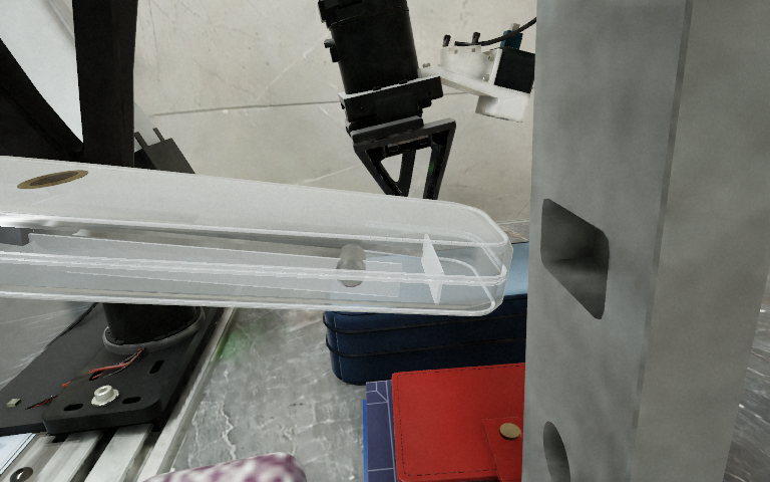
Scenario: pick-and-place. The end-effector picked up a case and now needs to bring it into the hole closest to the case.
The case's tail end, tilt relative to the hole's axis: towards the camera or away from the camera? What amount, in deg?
5° towards
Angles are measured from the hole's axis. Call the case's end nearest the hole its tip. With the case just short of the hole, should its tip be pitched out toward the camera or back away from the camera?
Out toward the camera
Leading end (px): [494, 256]
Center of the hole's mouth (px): [568, 251]
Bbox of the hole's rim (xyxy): [539, 194, 611, 326]
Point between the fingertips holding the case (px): [39, 230]
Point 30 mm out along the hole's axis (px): [432, 262]
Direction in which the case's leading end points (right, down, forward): [0.99, 0.08, 0.08]
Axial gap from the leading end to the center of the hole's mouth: 16 mm
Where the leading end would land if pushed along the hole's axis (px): [567, 250]
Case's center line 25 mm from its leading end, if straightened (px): [381, 265]
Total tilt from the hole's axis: 10°
